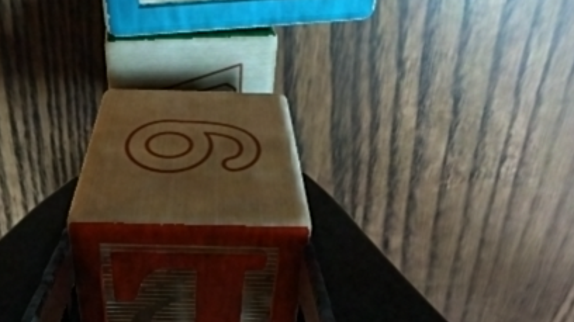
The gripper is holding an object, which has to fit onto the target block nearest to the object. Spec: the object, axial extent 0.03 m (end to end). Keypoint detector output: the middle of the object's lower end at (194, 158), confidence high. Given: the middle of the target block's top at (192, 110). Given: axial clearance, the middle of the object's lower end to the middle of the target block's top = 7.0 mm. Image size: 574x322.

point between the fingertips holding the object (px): (192, 222)
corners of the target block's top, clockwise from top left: (103, 40), (279, 34), (268, 169), (115, 178)
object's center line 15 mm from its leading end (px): (191, 221)
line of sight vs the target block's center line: 35°
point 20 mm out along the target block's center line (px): (204, 184)
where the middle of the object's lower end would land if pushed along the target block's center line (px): (190, 134)
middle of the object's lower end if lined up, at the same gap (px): (196, 133)

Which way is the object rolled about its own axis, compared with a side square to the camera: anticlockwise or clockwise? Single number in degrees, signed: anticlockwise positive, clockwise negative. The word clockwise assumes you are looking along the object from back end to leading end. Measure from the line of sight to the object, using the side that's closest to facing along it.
1

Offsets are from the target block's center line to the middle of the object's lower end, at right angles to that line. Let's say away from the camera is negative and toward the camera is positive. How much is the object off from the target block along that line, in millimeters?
-5.4 mm

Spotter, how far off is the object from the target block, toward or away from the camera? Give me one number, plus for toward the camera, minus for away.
-5.4 mm

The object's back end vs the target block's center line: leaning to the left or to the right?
left

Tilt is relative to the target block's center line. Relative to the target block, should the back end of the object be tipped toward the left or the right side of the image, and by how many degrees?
Toward the right side, 7 degrees

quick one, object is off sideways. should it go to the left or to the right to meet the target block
to the right

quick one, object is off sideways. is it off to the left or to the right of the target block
to the left
